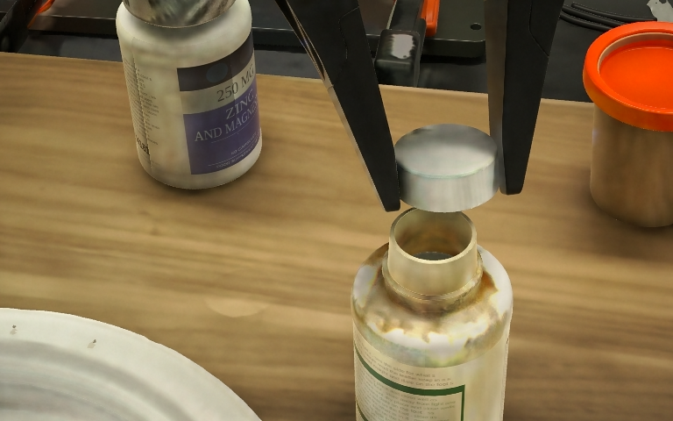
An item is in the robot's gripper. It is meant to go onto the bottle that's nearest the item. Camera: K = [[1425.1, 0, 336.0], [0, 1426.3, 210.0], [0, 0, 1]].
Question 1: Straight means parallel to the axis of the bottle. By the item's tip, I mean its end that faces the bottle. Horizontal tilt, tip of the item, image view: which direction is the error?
Right

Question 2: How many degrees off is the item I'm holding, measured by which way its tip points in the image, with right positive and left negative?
3°

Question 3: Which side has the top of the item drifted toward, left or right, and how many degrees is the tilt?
Left, 3°

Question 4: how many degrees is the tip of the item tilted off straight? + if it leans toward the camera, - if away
+9°

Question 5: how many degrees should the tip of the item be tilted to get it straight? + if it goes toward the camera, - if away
-9°

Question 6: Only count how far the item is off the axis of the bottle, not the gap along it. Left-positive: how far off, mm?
-3 mm

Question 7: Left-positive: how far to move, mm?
3 mm

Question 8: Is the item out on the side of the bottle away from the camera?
Yes

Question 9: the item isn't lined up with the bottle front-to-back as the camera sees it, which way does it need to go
forward, toward the camera

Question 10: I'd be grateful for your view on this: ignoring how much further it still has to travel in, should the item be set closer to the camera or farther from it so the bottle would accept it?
closer
